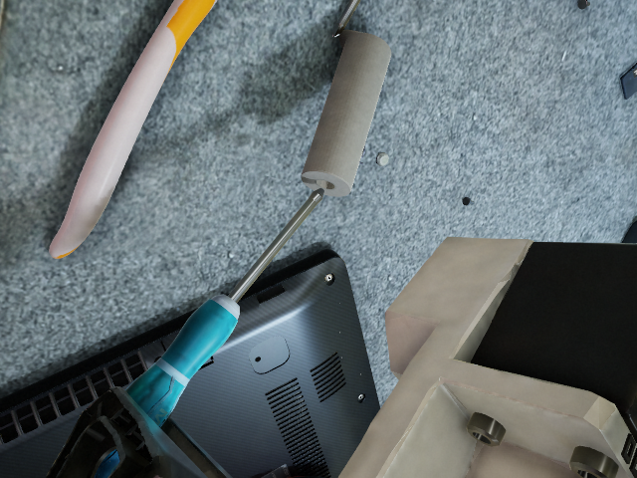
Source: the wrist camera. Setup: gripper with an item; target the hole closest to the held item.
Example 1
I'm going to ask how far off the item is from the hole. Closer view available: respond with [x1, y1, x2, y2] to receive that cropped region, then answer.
[230, 130, 360, 260]
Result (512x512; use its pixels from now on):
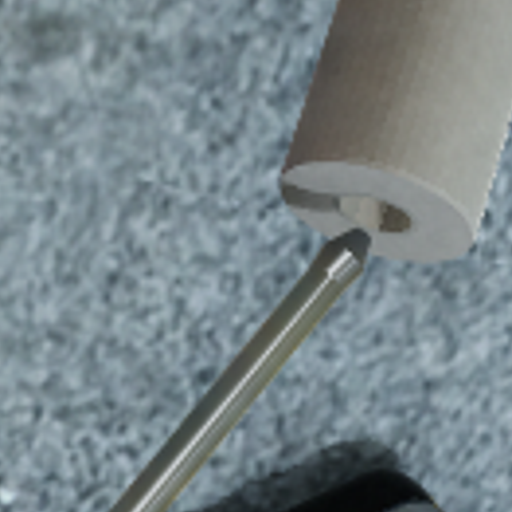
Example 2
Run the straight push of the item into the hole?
Not yet. Swing the item's rear end 18.9° right and 2.3° to the far side, pivoting on its leading end. Then guide it straight in.
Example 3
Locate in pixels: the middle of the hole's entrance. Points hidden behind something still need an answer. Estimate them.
x=375, y=214
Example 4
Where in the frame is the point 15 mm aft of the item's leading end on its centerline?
x=266, y=356
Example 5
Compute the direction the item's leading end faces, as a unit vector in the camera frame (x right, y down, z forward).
[0.57, -0.75, 0.34]
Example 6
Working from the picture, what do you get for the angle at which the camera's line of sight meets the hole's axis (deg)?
66.1
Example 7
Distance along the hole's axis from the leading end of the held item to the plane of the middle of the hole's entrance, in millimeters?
2.4 mm
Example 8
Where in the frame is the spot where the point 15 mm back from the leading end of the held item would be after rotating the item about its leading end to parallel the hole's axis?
x=315, y=383
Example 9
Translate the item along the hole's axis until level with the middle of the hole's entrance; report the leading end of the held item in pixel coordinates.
x=369, y=210
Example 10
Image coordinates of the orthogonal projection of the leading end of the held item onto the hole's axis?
x=368, y=237
